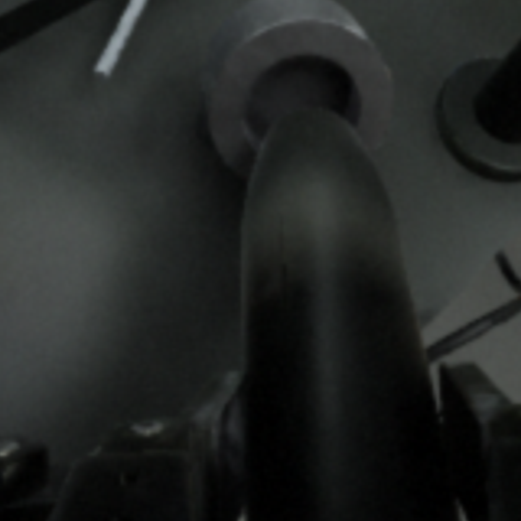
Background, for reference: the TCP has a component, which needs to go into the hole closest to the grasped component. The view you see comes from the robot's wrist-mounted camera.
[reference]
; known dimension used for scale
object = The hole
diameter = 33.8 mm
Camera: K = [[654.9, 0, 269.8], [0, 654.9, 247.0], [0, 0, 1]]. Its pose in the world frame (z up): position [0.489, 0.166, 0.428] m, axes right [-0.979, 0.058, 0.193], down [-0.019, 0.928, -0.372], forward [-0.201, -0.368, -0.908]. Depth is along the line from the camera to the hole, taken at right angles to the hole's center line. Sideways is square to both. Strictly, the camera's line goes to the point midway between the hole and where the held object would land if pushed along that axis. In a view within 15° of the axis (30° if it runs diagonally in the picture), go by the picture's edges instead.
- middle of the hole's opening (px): (301, 113)
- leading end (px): (308, 139)
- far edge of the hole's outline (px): (320, 162)
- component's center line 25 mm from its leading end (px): (316, 206)
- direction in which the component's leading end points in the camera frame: [-0.04, -0.79, 0.61]
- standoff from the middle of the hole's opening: 0.0047 m
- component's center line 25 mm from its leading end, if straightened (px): (326, 185)
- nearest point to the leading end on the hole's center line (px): (304, 121)
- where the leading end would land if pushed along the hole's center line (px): (305, 132)
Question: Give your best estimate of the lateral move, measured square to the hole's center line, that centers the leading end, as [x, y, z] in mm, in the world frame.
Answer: [2.0, -3.0, 4.7]
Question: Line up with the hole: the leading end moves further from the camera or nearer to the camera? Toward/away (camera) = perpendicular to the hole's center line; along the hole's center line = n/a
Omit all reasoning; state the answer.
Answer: nearer
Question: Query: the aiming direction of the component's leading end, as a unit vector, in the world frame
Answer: [-0.07, -0.96, -0.27]
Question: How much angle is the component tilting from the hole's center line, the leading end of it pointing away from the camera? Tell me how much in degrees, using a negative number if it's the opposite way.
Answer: -13
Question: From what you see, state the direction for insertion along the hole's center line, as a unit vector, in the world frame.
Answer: [-0.02, -0.85, -0.53]
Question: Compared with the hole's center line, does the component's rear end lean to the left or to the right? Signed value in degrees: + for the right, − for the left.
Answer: -10
